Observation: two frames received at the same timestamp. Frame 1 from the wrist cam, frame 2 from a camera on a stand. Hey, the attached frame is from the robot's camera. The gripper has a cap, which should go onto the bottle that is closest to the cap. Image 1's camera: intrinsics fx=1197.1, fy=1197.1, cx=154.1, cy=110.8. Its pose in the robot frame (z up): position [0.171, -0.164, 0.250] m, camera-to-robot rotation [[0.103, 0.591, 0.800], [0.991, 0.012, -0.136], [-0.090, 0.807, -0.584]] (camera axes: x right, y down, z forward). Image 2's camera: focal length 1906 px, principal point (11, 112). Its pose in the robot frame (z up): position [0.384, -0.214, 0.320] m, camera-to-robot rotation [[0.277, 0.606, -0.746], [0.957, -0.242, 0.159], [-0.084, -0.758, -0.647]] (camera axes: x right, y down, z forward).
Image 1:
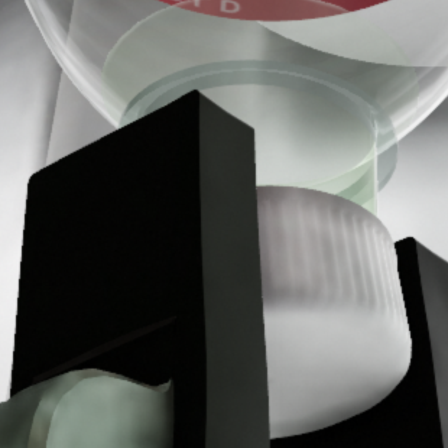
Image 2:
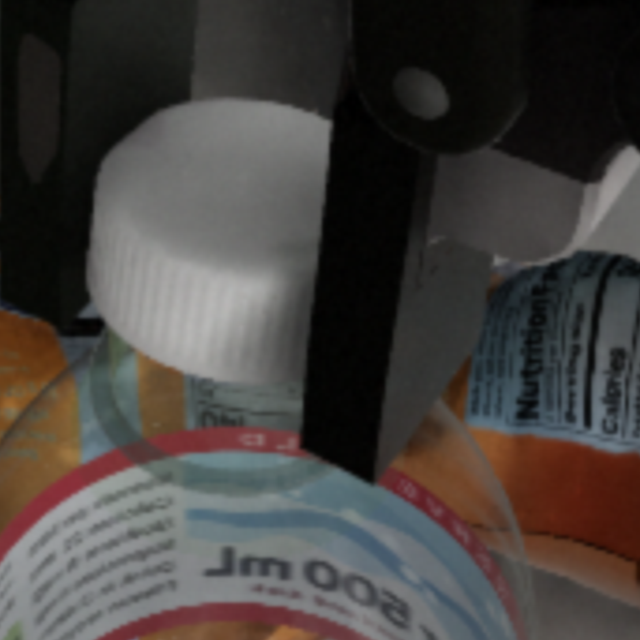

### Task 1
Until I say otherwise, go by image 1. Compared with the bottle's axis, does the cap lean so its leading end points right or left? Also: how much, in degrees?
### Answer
left, 8.0°

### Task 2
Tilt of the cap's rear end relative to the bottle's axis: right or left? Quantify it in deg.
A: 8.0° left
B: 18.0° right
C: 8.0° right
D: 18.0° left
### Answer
C

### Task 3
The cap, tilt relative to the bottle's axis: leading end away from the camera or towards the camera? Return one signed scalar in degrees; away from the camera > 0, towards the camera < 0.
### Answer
3.5

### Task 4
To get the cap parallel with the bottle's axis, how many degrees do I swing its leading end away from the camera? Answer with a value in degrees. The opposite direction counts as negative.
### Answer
-3.5

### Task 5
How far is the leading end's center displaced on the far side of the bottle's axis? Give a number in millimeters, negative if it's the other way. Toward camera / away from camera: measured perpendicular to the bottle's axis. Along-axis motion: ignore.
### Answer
0.4
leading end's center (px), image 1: (249, 271)
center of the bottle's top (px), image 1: (255, 158)
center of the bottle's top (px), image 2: (236, 369)
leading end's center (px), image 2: (236, 279)
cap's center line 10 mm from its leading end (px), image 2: (248, 191)
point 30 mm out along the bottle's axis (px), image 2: (233, 130)
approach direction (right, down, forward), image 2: [0.08, 0.76, 0.65]
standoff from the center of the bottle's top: 12.5 mm
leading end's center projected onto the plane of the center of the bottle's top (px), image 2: (237, 372)
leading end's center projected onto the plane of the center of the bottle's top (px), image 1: (254, 160)
